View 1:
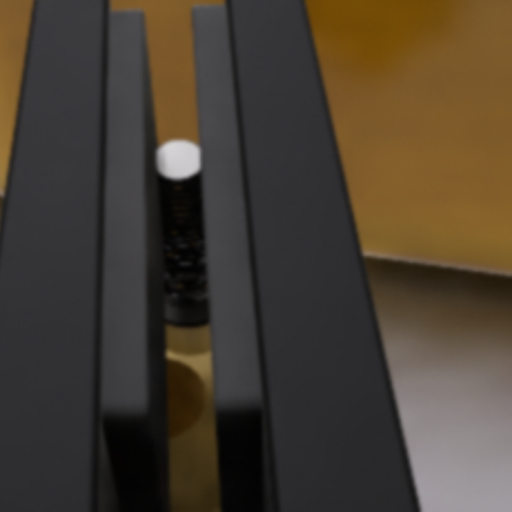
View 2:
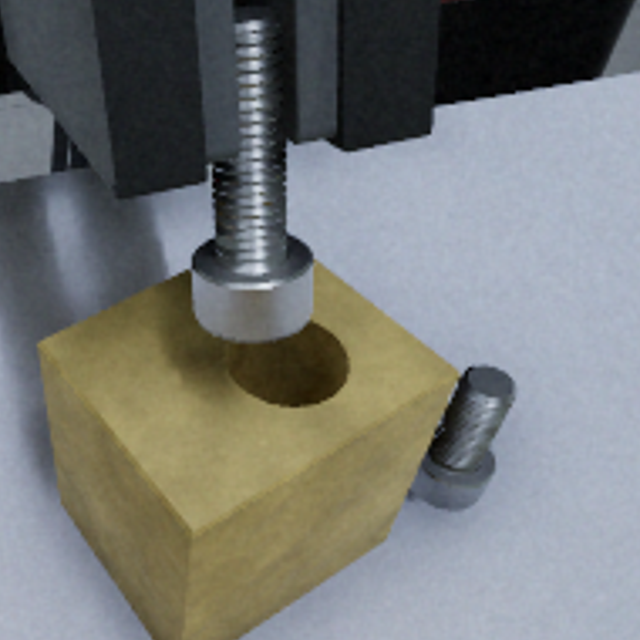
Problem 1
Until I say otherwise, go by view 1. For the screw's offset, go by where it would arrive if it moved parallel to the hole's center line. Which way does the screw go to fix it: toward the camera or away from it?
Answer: Toward the camera, 1.4 mm.

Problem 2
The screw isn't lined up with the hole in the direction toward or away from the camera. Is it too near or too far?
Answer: Too far

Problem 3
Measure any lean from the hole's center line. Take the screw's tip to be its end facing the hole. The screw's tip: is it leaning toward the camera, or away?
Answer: away

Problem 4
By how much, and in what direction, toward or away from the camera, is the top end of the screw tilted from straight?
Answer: 15° toward the camera

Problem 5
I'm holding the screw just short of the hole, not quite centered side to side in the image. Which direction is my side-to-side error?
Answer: Rightward.
